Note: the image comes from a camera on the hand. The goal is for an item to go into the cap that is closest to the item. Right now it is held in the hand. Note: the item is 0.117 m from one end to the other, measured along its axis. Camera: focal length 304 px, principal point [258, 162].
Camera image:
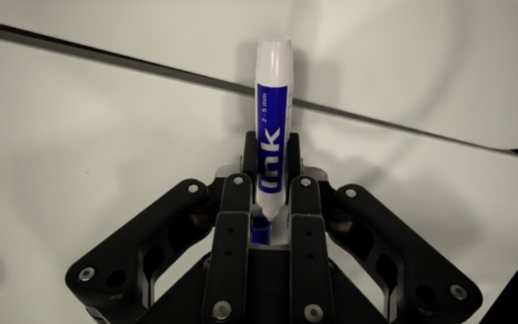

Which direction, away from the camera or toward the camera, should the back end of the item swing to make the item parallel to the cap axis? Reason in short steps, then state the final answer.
If it were straight, the item would be seen about 56° from end-on
It's seen about 41° from end-on
Its back end leans 56 - 41 = 15° toward the camera, so its leading end points away from the camera
Answer: away

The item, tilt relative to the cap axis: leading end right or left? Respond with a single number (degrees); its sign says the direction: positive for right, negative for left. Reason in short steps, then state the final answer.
Leading end at [270, 219]
50 mm back along its center line: [272, 160]
If it were straight, that would be at [272, 148]
The difference has a component of 0.6 px left
At about 1.72 px/mm, that's 0.6 / 1.72 = 0.3 mm
Its back end leans asin(0.3 / 50) = 0° that way
Answer: 0

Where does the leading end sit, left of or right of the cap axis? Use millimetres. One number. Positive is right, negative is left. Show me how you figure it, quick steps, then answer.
Leading end at [270, 219], cap at [258, 222]
Gap along the axis ≈ 7.5 mm
Pushed straight in, it lands at [269, 228]
Its miss has a component of 11.2 px right
Scale that way ≈ 1.46 px/mm
Offset = 11.2 / 1.46 = 7.7 mm
Answer: +7.7

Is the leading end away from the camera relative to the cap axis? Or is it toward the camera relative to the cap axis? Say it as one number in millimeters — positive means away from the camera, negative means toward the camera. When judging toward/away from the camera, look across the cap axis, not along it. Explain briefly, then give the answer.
Leading end at [270, 219], cap at [258, 222]
Gap along the axis ≈ 7.5 mm
Pushed straight in, it lands at [269, 228]
Its miss has a component of 5.6 px toward the camera
Scale that way ≈ 0.85 px/mm
Offset = 5.6 / 0.85 = 6.6 mm
Answer: -6.6
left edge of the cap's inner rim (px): [247, 222]
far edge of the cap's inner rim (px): [259, 216]
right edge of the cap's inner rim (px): [269, 222]
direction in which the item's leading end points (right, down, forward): [0.00, 0.78, 0.63]
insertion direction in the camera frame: [-0.02, 0.92, 0.39]
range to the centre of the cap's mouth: 21.6 cm
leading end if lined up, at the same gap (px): [258, 213]
